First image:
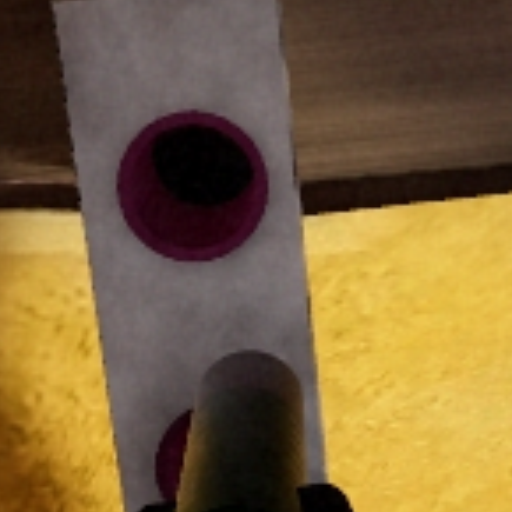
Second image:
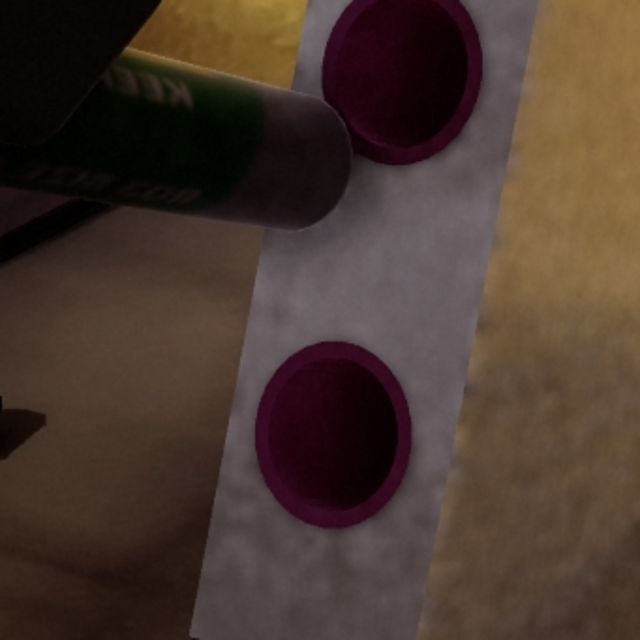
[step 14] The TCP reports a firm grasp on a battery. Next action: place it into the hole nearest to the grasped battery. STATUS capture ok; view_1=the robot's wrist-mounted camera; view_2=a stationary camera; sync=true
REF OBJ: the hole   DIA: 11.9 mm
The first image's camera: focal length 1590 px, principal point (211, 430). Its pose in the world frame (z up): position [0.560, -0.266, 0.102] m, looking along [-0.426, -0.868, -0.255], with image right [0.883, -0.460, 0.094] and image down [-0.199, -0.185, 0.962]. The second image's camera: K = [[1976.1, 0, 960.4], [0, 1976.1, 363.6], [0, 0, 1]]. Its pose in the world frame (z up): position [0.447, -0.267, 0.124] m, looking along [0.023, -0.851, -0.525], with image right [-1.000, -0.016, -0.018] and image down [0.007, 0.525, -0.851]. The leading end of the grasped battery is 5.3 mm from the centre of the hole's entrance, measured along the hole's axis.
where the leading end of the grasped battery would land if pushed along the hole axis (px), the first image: (250, 385)
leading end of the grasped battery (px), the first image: (249, 399)
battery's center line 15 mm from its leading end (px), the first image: (246, 449)
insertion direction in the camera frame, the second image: [0.33, 0.02, 0.94]
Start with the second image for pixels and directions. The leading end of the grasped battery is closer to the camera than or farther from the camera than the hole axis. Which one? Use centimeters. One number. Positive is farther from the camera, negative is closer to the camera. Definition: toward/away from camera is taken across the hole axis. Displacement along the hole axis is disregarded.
0.32
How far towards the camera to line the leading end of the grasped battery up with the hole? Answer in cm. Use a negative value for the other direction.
0.32
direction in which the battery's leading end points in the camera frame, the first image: [0.04, -0.31, 0.95]
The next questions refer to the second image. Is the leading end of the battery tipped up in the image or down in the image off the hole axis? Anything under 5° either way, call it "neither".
neither
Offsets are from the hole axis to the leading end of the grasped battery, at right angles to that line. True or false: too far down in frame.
True
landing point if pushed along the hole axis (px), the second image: (344, 171)
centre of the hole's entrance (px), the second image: (400, 71)
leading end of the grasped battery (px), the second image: (299, 163)
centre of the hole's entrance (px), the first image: (226, 468)
